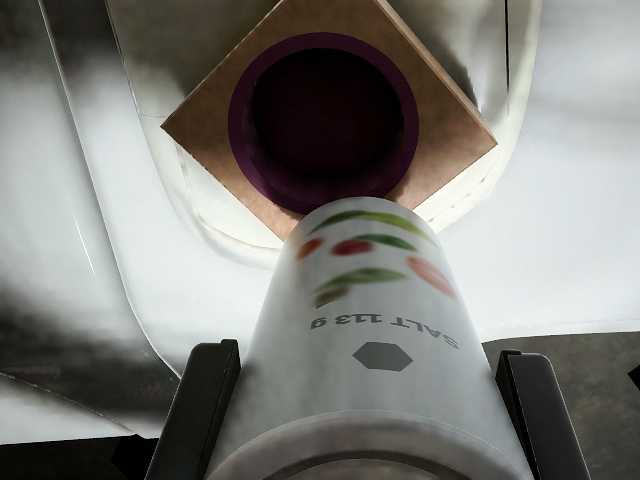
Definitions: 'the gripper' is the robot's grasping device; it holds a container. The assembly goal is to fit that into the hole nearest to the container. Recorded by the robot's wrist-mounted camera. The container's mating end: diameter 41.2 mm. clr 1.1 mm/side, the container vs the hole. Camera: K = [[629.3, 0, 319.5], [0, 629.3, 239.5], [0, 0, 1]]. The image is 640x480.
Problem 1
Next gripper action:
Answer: Swing the container's rear end 9.5° to the far side, pivoting on its leading end. Shift the container 12 mm left and 25 mm to the near side. Then push it straight in.

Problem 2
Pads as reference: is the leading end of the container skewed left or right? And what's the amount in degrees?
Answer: left, 0.6°
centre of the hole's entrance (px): (322, 131)
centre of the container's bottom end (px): (361, 279)
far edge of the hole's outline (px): (319, 204)
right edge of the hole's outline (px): (404, 136)
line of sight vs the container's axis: 22.3°
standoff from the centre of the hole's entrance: 33 mm
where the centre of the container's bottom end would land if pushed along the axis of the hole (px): (361, 217)
